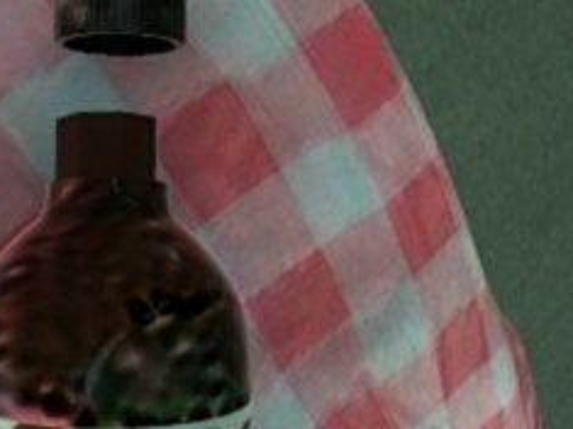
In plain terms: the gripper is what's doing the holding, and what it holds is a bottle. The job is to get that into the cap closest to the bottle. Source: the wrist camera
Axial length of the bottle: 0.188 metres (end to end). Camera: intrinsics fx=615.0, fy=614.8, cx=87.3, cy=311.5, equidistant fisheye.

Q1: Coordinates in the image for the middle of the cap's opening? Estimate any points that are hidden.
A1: (119, 45)

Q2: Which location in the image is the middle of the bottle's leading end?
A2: (108, 121)

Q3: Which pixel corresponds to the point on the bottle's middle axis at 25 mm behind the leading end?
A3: (107, 232)

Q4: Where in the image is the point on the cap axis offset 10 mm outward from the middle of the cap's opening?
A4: (118, 90)

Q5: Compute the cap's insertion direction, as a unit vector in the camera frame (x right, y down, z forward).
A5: [0.02, -0.97, -0.24]

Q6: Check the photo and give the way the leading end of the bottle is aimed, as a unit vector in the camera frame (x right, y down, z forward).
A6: [0.01, -0.99, -0.10]

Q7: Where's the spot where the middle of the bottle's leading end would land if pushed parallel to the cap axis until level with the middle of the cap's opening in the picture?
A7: (109, 49)

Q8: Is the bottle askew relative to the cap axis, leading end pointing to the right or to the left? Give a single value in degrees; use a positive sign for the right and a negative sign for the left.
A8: -0.8

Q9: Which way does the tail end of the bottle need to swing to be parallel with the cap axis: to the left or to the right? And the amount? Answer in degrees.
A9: left, 0.8 degrees

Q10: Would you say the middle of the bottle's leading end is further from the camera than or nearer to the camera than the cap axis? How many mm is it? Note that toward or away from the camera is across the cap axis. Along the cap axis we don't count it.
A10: Hard to tell from this view: probably between 2 mm further and 15 mm further. A closer look or another angle would help.

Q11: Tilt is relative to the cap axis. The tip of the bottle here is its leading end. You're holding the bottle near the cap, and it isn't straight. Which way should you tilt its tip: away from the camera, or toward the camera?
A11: toward

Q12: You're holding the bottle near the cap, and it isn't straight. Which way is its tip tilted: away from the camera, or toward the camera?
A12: away

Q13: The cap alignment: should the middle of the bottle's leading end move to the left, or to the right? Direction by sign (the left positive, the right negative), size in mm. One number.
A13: -2

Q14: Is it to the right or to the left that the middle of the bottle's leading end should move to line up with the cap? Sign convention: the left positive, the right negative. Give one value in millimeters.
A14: -2
